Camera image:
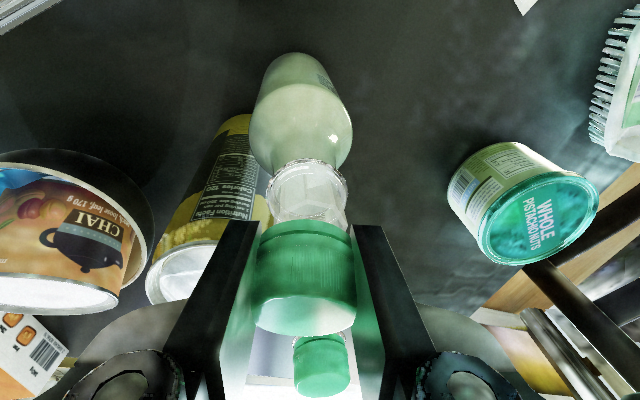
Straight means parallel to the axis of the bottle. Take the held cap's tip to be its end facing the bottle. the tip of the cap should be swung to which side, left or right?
left
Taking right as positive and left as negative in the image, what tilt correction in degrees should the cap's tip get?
-5°
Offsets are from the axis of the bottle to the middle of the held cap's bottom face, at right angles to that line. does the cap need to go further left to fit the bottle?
no
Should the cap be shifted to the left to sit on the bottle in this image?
No
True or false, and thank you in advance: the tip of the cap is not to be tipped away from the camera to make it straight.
False
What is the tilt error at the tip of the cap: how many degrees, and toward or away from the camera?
13° toward the camera
